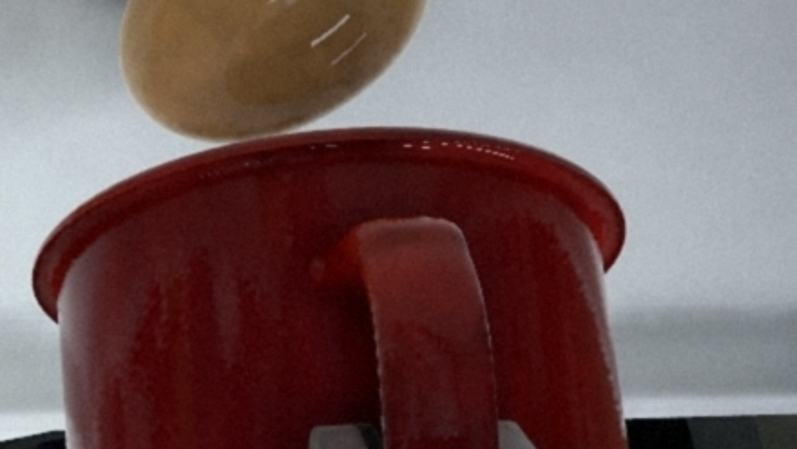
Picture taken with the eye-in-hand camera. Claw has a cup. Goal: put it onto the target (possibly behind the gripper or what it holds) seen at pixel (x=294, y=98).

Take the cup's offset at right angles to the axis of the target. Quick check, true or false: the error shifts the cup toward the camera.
True
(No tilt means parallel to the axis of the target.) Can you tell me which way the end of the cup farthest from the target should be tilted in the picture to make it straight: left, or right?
Right
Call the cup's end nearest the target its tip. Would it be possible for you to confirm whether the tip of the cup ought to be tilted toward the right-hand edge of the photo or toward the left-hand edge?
It ought to be tilted toward the left-hand edge.
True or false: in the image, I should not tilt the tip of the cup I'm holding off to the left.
False
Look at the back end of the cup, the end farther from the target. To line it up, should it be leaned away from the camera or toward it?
Toward it
